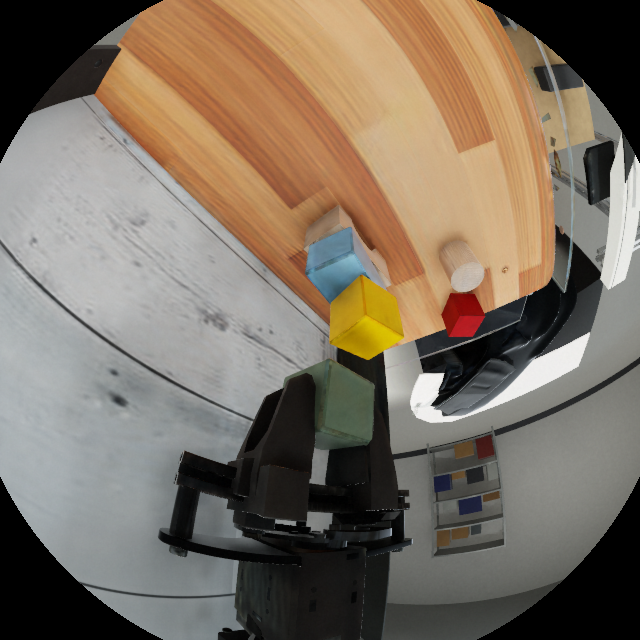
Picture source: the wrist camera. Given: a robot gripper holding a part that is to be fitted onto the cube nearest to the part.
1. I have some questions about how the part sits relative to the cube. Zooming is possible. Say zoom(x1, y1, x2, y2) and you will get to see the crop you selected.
zoom(210, 270, 430, 490)
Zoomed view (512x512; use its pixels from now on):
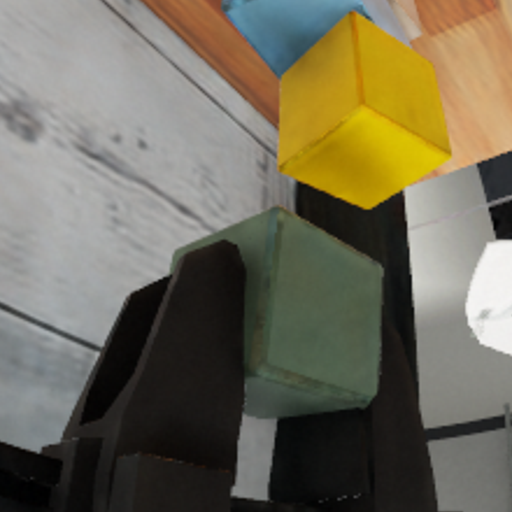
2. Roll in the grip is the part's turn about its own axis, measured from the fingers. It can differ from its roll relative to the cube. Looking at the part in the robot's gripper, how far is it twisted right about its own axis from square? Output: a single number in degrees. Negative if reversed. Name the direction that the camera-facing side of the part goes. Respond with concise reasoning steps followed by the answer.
Across its leading end, its midline runs from [219, 225] to [326, 281]
Square in the fingers, that would run from [214, 228] to [332, 279]
So it's rolled about 6° right
Answer: 6
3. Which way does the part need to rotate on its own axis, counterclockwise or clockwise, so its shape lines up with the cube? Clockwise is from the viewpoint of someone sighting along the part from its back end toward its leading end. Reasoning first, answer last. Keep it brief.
Across its leading end, its midline runs from [219, 225] to [326, 281]
Matched to the cube, that would run from [212, 229] to [333, 279]
So it's rolled about 8° clockwise
Answer: Counterclockwise
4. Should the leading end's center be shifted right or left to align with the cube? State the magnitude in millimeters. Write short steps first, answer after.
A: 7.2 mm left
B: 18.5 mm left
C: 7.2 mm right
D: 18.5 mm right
Leading end at [277, 256], cube at [365, 166]
Gap along the axis ≈ 22.3 mm
Pushed straight on, it lands at [279, 162]
Its miss has a component of 85.9 px left
Scale that way ≈ 4.65 px/mm
Offset = 85.9 / 4.65 = 18.5 mm
Answer: D
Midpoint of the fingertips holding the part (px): [270, 301]
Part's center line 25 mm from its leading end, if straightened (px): [272, 382]
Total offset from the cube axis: 18.6 mm
